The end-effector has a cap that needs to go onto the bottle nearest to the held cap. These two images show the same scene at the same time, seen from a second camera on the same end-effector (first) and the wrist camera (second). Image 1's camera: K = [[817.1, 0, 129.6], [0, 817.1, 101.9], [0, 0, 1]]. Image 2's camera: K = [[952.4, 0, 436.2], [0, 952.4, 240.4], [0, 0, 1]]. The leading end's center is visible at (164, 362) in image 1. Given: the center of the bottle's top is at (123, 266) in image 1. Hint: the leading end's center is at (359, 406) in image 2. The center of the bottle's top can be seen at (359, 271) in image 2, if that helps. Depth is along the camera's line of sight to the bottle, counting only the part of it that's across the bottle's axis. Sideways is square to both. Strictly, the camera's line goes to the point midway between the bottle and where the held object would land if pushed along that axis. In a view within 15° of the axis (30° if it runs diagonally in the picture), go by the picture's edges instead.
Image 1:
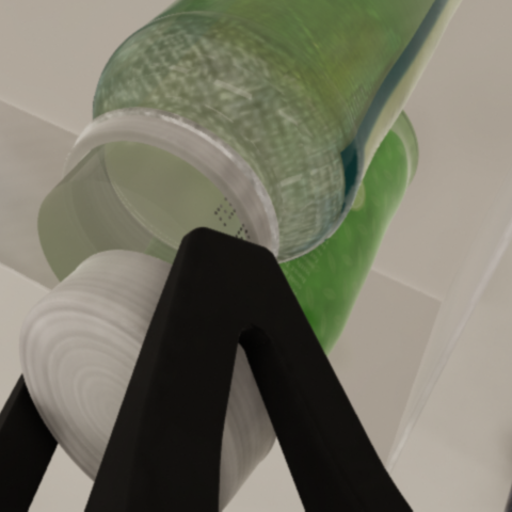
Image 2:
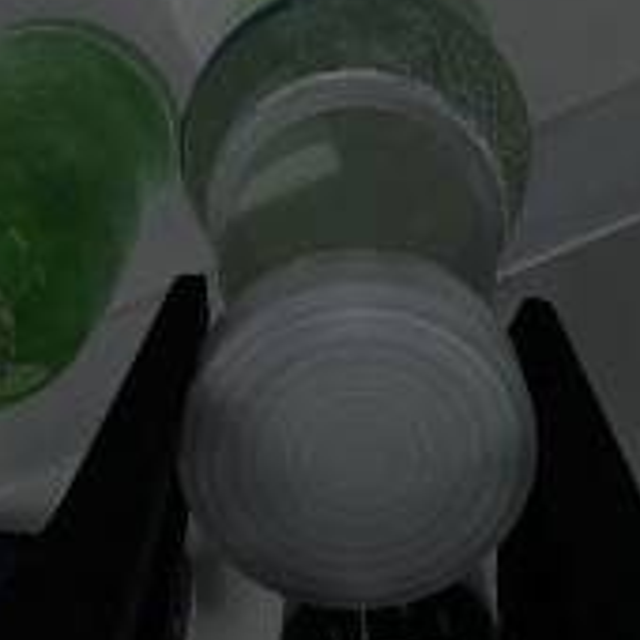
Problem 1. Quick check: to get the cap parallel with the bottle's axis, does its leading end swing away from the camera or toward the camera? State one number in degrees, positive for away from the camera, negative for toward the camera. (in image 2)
-9

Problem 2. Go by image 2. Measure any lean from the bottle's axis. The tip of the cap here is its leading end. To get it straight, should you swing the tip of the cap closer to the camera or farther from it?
closer

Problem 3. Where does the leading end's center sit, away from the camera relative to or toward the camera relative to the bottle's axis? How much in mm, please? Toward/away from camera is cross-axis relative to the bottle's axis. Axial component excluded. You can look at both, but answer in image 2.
14.3 mm away

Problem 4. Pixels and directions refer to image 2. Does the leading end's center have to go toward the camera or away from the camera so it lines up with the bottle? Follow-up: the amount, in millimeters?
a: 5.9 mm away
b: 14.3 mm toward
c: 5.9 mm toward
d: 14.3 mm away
b

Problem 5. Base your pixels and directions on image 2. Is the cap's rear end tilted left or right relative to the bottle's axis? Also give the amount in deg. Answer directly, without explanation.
1° right
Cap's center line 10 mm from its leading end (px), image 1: (125, 402)
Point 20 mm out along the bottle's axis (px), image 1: (54, 353)
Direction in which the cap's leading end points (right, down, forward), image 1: [0.61, -0.38, 0.70]
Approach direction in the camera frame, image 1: [0.50, -0.50, 0.70]
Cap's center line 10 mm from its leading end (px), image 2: (360, 447)
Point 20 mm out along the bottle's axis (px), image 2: (359, 360)
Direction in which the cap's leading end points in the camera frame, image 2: [-0.09, -0.29, 0.95]
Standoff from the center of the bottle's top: 8.1 mm
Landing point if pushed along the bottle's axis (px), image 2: (359, 369)
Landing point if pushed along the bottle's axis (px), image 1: (187, 326)
